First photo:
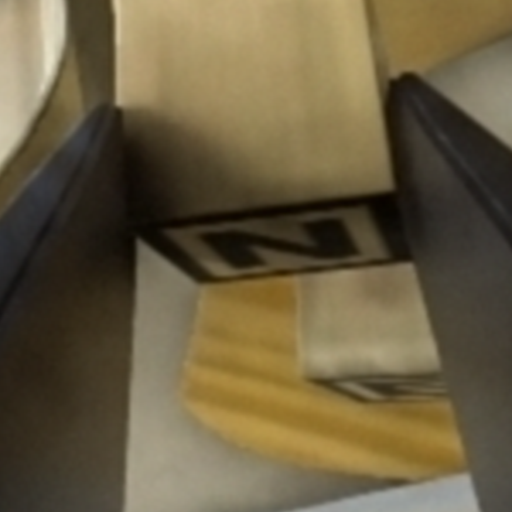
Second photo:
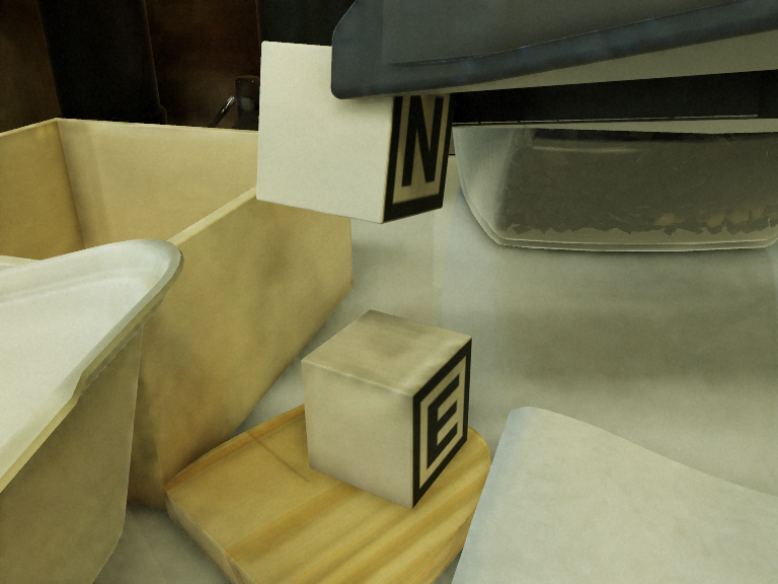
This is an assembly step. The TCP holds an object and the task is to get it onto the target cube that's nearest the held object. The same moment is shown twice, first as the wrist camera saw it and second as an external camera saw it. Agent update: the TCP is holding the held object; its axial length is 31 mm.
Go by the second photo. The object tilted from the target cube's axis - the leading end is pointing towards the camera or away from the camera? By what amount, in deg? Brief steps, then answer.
If it were straight, the object would be seen about 71° from end-on
It's seen about 80° from end-on
Its back end leans 80 - 71 = 9° away from the camera, so its leading end points towards the camera
Answer: Towards, 9 degrees
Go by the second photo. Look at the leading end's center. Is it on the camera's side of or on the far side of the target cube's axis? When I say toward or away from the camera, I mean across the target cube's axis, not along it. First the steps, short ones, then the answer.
The second photo: leading end at (353, 204), target cube at (388, 346)
The first photo: leading end at (294, 162), target cube at (381, 274)
Let g be the gap along the axis, d the offset away from the second photo's camera, and s the offset to the right in the second photo
s ≈ -7.3 mm
In the second photo it looks 30.1 mm out along the axis: 0.86 g + 0.51 d + 0.01 s = 30.1
In the first photo it looks -5.2 mm across the axis (down is positive): -0.95 d + 0.3 s = -5.2
Solving: g = 33.2 mm, d = 3.2 mm
Answer: Far side
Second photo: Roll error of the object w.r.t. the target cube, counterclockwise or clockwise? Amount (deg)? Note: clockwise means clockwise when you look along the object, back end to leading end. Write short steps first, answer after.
Across its leading end, its midline runs from (295, 194) to (415, 216)
Matched to the target cube, that would run from (298, 193) to (413, 217)
So it's rolled about 3° counterclockwise
Answer: Counterclockwise, 3 degrees
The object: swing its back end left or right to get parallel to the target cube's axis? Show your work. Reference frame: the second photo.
Leading end at (353, 204)
20 mm back along its center line: (361, 108)
If it were straight, that would be at (350, 109)
The difference has a component of 10.8 px right
At about 4.94 px/mm, that's 10.8 / 4.94 = 2.2 mm
Its back end leans asin(2.2 / 20) = 6° that way, so its leading end points left
Answer: Left
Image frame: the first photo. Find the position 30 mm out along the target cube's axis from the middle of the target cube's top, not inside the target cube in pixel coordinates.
(315, 226)
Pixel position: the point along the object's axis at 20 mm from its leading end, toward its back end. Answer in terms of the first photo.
(264, 108)
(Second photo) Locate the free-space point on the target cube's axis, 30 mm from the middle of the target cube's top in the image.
(387, 223)
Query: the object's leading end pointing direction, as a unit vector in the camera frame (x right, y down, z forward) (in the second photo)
[-0.10, 0.95, 0.29]
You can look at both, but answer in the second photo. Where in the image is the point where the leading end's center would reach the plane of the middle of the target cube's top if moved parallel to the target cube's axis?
(357, 340)
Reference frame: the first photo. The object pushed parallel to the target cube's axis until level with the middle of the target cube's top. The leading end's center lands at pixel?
(368, 224)
